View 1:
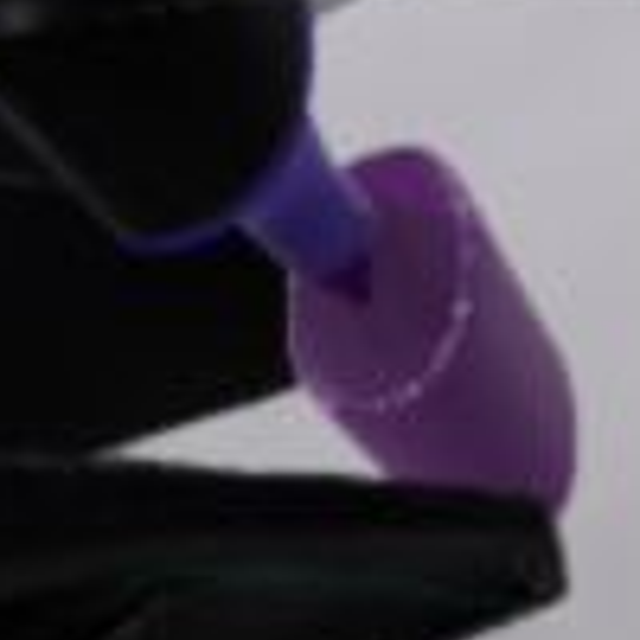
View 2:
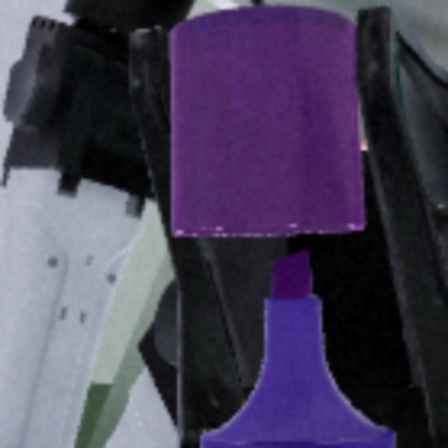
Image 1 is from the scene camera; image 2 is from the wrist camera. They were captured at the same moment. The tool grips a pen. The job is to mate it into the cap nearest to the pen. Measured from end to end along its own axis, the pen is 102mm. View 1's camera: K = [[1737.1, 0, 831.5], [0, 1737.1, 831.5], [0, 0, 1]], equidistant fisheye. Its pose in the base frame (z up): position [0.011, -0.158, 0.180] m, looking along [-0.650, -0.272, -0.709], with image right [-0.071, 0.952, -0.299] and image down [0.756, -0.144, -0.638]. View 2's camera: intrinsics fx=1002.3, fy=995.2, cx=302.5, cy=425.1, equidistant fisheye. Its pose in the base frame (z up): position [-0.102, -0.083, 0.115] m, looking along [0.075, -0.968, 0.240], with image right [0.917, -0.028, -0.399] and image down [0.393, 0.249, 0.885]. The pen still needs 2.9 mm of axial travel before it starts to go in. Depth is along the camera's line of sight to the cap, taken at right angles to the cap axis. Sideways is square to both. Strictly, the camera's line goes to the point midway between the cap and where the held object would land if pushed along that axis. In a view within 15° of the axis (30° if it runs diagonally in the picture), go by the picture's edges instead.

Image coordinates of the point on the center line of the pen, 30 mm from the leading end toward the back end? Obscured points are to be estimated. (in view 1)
(176, 55)
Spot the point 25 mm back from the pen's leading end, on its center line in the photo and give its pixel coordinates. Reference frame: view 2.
(297, 426)
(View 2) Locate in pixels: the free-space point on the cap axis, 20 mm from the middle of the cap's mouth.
(272, 372)
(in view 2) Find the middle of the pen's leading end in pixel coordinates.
(291, 250)
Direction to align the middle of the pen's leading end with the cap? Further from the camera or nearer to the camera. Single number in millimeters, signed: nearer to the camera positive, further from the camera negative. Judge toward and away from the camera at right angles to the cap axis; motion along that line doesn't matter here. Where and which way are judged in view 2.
-0.5
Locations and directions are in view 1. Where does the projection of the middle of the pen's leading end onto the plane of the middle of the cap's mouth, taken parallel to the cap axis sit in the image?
(379, 302)
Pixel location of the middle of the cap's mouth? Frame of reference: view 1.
(377, 271)
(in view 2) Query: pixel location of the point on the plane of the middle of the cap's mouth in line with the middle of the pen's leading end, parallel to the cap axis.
(290, 229)
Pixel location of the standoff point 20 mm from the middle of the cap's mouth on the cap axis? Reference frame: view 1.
(272, 127)
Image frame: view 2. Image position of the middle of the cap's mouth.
(268, 230)
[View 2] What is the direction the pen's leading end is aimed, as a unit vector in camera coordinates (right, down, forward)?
[-0.03, -0.99, -0.16]
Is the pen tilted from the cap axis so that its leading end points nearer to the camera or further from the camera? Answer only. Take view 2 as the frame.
nearer
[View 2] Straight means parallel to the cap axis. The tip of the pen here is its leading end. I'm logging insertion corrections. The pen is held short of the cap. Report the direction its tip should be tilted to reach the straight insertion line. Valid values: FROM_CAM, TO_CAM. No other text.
FROM_CAM
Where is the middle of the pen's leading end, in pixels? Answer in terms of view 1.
(365, 283)
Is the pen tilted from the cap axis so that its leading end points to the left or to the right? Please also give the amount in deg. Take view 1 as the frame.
right, 2°
